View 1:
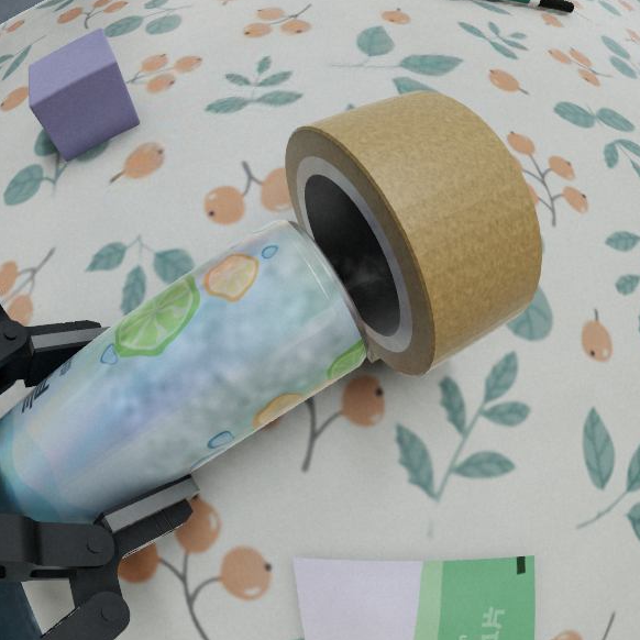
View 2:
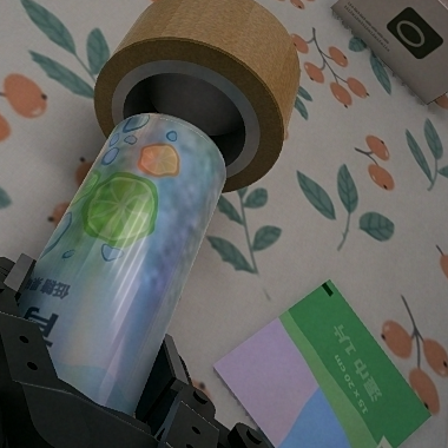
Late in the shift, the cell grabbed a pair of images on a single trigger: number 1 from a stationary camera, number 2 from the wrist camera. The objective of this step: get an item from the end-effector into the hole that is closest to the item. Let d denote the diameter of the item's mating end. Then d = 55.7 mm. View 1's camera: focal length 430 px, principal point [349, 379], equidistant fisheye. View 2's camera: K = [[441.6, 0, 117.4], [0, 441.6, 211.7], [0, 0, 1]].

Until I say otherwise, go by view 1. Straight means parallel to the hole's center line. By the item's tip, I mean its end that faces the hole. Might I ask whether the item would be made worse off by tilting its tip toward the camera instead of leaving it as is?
Yes

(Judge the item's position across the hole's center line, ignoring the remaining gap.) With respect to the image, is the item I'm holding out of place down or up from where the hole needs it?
down

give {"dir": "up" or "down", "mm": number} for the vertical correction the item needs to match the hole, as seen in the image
{"dir": "up", "mm": 5.4}

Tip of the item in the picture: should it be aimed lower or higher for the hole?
lower

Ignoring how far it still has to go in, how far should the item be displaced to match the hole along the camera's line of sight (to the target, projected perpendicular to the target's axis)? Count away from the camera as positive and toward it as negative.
-7.4 mm
